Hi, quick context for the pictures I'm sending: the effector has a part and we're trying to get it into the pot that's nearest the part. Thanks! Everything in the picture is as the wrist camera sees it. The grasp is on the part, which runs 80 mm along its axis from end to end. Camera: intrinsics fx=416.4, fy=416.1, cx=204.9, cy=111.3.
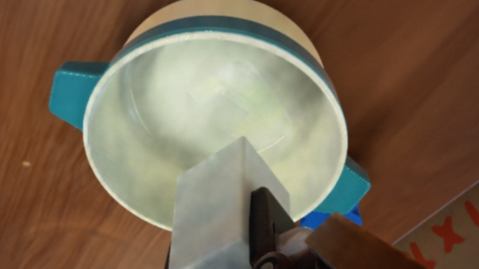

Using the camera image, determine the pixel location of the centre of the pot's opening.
[211, 155]

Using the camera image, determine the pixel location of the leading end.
[233, 185]

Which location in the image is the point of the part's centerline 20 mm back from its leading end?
[233, 213]

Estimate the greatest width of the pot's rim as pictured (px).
254

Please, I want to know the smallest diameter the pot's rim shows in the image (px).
196

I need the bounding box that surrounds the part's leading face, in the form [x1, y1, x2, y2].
[176, 133, 291, 231]

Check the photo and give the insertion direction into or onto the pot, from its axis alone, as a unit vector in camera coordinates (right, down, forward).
[0.09, -0.57, 0.82]

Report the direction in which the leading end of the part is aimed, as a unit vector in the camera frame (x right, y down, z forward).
[0.07, -0.39, 0.92]

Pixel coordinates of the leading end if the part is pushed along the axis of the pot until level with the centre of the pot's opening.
[235, 155]

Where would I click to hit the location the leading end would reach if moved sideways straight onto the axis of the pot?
[207, 184]

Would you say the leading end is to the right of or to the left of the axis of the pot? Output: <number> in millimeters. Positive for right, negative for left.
11.2

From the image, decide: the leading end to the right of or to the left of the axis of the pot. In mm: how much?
11.2 mm right

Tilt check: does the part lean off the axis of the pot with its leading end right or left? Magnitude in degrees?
0°

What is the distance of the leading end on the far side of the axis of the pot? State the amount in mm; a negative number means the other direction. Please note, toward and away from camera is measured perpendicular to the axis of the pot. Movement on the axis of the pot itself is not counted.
-1.0

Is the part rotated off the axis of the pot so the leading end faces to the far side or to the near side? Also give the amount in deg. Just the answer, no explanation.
11° to the far side

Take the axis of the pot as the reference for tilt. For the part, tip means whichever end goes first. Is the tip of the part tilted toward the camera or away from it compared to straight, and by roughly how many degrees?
Away from the camera, 11°

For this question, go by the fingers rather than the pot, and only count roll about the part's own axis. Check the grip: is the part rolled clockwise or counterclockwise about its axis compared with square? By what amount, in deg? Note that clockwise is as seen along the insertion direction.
1° clockwise

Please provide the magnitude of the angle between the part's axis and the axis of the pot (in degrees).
11
